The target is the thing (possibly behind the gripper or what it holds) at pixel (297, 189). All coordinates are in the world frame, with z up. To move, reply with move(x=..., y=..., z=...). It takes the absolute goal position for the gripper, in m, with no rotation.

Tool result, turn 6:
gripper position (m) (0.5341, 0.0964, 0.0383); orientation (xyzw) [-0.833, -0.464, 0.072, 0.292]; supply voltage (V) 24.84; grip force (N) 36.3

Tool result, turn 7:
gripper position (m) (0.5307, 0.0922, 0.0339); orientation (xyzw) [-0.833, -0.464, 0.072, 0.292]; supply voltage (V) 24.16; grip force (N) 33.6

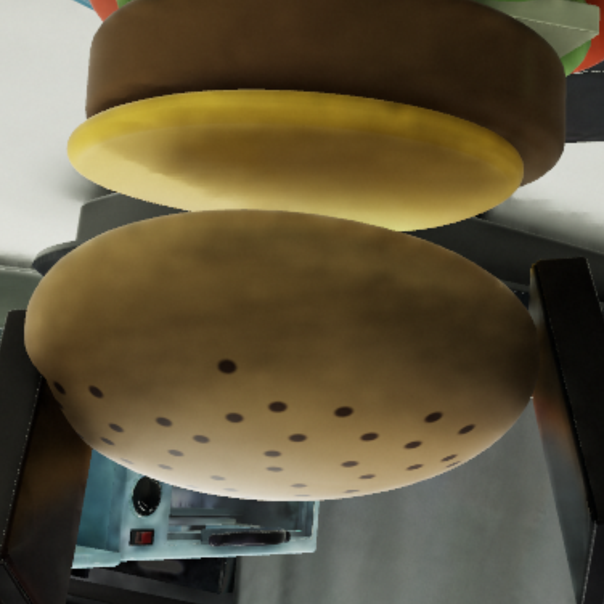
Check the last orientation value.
[-0.833, -0.464, 0.072, 0.292]
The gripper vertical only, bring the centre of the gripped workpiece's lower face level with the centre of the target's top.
move(x=0.5307, y=0.0922, z=0.0149)
